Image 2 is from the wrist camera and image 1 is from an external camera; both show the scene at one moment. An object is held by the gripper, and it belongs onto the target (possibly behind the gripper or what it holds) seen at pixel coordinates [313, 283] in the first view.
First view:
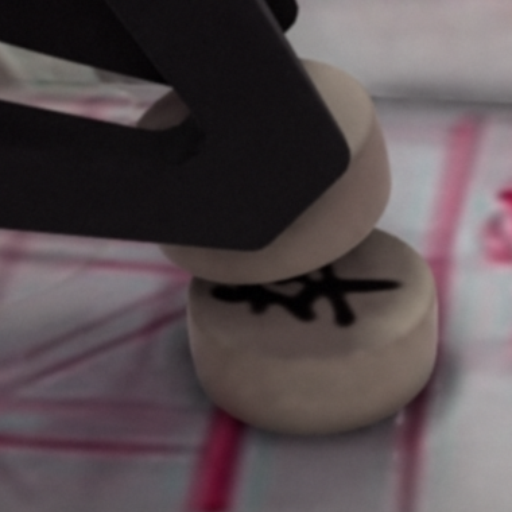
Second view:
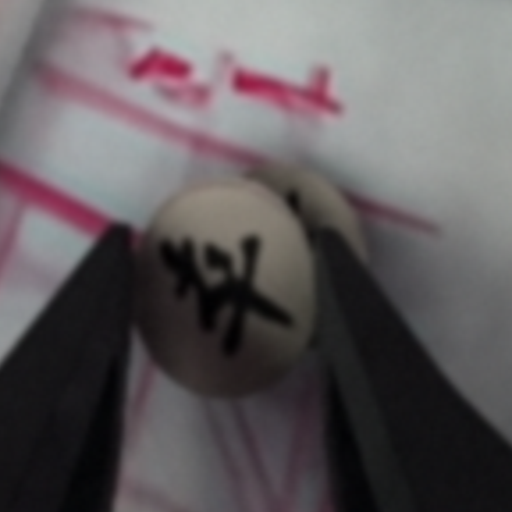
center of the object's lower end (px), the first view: [274, 204]
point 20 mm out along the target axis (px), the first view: [303, 122]
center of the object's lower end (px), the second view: [224, 269]
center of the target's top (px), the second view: [282, 252]
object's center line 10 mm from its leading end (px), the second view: [223, 288]
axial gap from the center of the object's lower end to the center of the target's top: 5 mm
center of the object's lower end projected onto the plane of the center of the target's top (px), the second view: [226, 268]
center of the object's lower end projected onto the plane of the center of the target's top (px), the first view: [276, 240]

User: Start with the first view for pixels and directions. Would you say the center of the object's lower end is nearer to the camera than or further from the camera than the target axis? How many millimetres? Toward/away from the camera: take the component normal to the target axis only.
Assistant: further, 8 mm

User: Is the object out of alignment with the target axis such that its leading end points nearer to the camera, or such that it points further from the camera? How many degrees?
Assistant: further, 5 degrees

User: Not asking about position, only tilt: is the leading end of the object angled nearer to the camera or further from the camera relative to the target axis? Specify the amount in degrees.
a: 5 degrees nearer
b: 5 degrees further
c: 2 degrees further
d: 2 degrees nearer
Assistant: b

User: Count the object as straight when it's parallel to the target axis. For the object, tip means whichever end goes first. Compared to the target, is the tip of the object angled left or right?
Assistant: Right.

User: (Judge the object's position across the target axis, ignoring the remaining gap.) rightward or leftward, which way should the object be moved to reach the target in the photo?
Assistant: rightward

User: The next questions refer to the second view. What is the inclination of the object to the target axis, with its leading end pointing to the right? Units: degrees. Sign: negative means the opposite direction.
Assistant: -4

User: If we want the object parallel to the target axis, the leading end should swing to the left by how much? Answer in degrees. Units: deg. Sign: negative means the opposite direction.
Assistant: -4

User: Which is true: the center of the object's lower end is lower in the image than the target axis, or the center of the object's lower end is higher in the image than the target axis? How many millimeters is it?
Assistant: lower, 2 mm

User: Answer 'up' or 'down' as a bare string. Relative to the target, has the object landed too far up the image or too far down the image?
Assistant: down

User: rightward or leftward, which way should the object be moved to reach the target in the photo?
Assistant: rightward
